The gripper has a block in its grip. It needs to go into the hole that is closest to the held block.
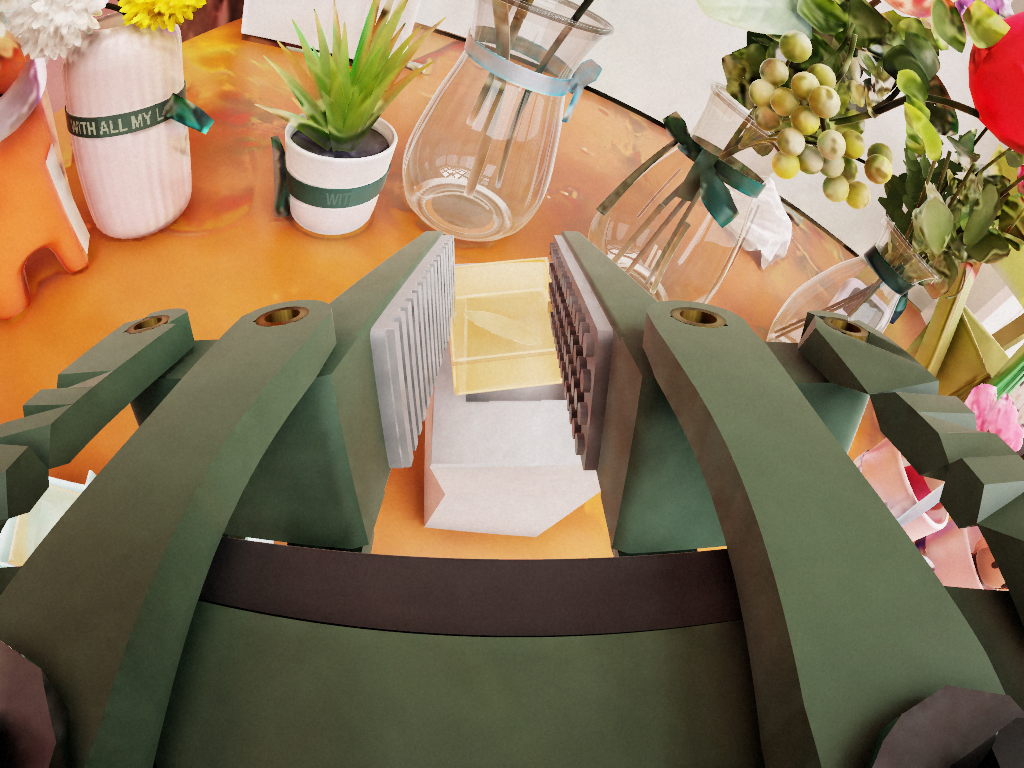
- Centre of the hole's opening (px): [519, 345]
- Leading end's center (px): [503, 338]
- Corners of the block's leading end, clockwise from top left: [447, 299], [546, 288], [566, 383], [454, 396]
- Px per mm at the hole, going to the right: 3.6
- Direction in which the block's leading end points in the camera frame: [0.00, 0.45, 0.89]
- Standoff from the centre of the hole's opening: 1 mm
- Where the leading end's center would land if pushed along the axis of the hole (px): [503, 341]
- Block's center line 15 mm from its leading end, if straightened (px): [503, 307]
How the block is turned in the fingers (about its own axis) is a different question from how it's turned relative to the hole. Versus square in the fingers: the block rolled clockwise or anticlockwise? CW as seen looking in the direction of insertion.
Anticlockwise
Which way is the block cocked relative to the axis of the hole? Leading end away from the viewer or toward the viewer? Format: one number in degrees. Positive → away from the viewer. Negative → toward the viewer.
-1
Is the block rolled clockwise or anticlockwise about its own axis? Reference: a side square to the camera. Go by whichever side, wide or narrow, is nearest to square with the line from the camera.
Anticlockwise
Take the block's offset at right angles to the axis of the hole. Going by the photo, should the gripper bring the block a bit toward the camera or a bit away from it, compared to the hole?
A bit toward the camera, 1 mm.
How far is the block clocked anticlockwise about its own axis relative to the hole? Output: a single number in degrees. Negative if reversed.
6
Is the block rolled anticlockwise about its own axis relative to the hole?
Yes
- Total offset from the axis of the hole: 5 mm
